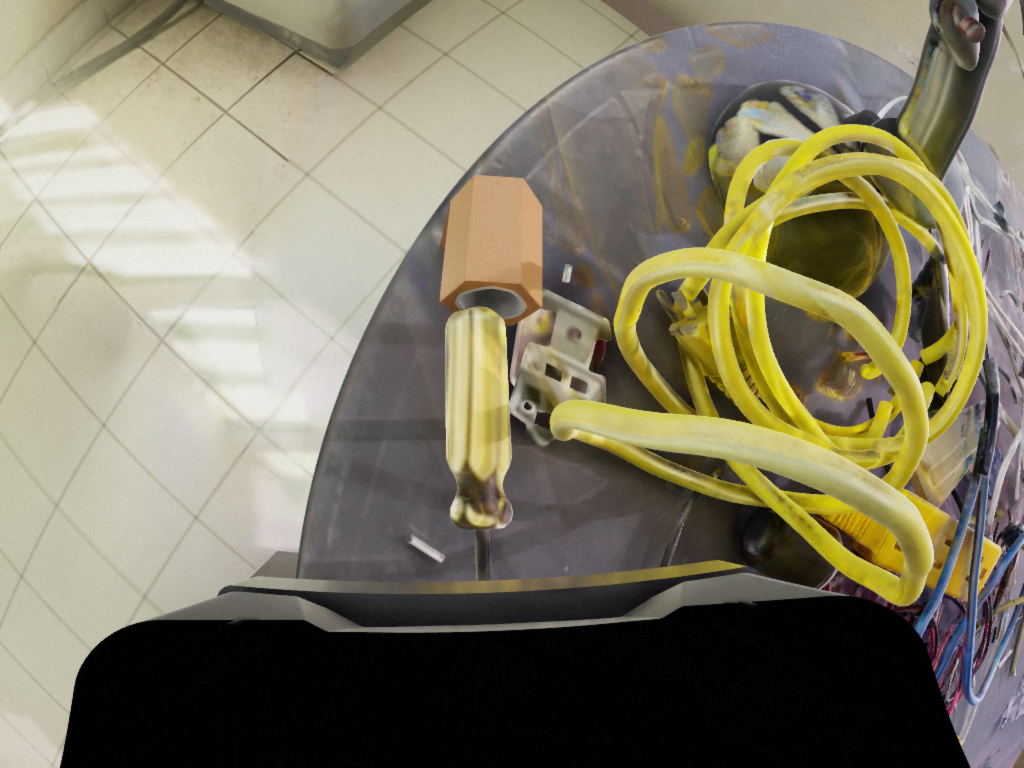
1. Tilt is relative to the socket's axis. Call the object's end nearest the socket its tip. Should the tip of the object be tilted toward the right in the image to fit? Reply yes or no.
yes
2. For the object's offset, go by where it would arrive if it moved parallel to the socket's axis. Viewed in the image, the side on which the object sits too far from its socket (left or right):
Left
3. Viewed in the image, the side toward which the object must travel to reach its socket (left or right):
Right
